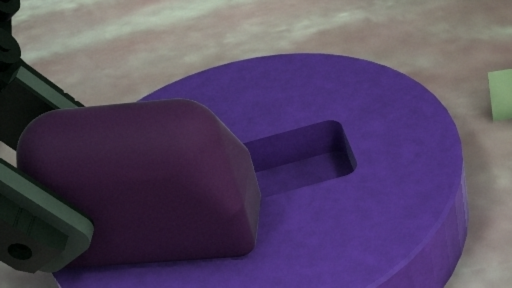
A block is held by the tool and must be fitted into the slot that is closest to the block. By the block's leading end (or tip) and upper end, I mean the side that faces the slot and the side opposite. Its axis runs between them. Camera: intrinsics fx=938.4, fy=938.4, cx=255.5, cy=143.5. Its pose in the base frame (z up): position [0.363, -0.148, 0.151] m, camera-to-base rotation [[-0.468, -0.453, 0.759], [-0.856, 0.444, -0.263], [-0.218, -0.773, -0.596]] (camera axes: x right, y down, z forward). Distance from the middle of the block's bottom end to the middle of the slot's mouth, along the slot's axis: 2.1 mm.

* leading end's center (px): (150, 228)
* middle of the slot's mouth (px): (246, 171)
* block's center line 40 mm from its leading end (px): (110, 123)
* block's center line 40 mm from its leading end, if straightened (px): (107, 119)
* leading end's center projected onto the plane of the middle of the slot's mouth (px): (153, 234)

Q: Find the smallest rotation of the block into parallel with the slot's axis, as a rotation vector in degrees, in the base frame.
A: [0, 3, 0]

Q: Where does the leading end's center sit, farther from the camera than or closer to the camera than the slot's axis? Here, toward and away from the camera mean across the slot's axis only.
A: closer

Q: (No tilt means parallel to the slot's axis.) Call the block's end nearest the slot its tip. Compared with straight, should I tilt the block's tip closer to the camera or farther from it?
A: Closer to the camera.

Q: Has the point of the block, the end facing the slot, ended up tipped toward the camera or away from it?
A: Away from it

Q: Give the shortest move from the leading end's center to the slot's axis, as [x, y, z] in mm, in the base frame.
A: [5.6, -34.4, 0.0]

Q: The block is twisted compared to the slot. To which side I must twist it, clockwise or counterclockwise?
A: Counterclockwise

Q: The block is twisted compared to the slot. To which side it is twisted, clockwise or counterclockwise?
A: Clockwise

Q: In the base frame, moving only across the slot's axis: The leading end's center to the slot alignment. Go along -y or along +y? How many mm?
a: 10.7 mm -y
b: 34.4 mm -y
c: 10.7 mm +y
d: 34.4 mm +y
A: b

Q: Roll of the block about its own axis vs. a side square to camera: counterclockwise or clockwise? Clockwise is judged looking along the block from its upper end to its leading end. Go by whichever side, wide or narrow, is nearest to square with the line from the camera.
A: clockwise

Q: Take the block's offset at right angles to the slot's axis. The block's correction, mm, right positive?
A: 32.1 mm

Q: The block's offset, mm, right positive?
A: -32.1 mm
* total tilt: 3°
